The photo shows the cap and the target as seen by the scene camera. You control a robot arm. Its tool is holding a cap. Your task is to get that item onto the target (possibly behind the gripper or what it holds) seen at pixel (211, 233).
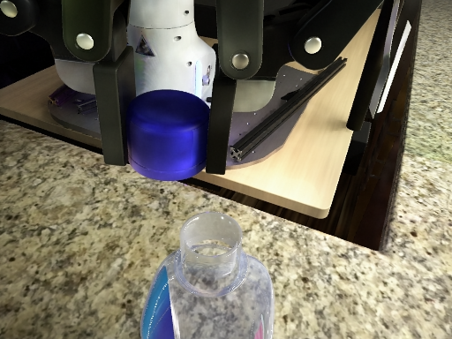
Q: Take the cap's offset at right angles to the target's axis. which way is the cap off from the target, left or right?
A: left
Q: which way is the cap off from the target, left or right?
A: left
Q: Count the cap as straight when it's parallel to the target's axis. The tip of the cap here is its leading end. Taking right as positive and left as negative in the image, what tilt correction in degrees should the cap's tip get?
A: 3°
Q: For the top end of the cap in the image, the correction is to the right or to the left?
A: left
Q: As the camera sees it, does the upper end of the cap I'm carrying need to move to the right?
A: No
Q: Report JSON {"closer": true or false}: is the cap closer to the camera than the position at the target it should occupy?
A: {"closer": false}
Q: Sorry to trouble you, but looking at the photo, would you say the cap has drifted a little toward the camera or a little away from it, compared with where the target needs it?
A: away
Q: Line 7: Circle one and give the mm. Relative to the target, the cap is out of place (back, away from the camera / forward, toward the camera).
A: Back, away from the camera, 17 mm
